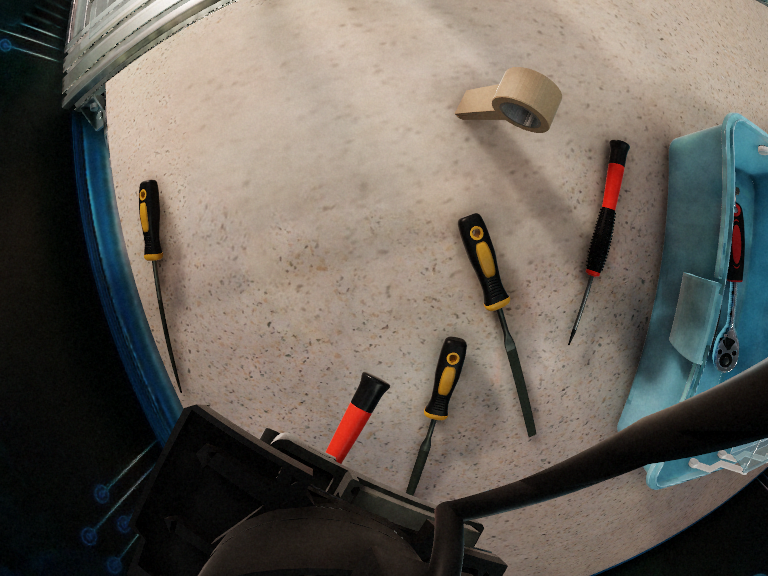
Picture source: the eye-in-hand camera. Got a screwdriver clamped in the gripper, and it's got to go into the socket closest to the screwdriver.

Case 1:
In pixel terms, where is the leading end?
(377, 377)
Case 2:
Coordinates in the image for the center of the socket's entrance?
(520, 115)
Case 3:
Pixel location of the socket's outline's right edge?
(537, 124)
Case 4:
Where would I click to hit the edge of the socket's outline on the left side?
(502, 107)
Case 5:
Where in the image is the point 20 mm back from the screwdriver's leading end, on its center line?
(358, 412)
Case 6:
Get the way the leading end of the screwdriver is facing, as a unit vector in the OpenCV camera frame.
[0.46, -0.87, 0.19]
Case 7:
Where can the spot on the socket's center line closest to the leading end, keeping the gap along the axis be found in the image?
(388, 372)
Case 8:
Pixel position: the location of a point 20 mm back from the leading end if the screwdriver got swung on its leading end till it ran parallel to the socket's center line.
(360, 407)
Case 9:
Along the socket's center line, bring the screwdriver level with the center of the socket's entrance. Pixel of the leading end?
(517, 103)
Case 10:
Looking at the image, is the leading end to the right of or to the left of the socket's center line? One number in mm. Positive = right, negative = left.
-3.6
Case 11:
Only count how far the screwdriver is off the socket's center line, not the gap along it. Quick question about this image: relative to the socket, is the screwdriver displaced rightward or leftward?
It's displaced leftward.
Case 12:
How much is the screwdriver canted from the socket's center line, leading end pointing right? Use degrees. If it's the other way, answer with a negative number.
-1.2
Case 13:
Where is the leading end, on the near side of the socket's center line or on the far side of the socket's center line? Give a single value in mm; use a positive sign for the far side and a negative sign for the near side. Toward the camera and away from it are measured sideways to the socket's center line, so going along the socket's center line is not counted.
-11.5
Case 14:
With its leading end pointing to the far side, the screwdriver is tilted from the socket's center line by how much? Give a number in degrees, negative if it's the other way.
22.9
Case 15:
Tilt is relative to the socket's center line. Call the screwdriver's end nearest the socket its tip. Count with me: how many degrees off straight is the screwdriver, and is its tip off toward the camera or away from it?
22.9 degrees, away from the camera.
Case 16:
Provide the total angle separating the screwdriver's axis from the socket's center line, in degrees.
23.0
